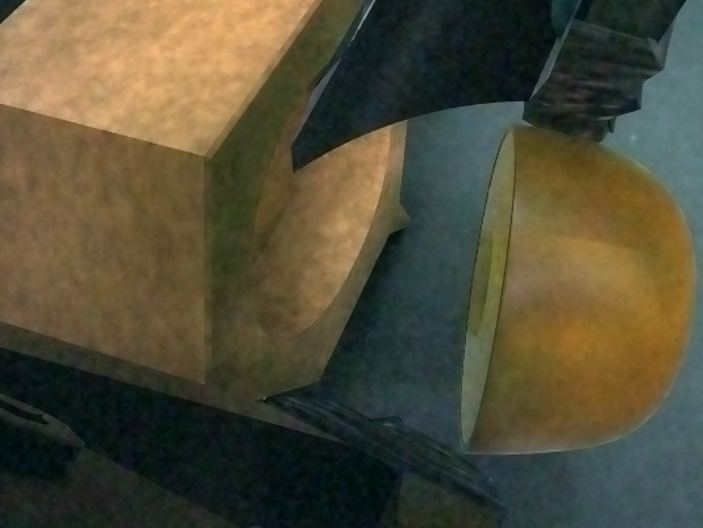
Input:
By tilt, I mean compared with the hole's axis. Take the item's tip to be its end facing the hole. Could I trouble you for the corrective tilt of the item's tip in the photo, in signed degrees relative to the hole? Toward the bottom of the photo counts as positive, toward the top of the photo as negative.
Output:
-6°

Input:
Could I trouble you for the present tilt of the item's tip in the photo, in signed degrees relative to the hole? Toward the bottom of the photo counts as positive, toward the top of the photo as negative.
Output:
+6°

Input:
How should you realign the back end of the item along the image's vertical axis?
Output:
Tilt it down

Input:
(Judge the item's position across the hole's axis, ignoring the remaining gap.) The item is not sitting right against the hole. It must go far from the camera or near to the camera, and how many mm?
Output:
Far from the camera, by 17.9 mm.

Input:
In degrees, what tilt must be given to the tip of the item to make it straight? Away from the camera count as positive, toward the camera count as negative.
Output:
+16°

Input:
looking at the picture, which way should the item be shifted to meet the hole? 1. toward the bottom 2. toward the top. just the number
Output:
2

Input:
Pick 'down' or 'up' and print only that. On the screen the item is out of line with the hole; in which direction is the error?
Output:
down

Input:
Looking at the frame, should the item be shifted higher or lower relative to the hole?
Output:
Higher
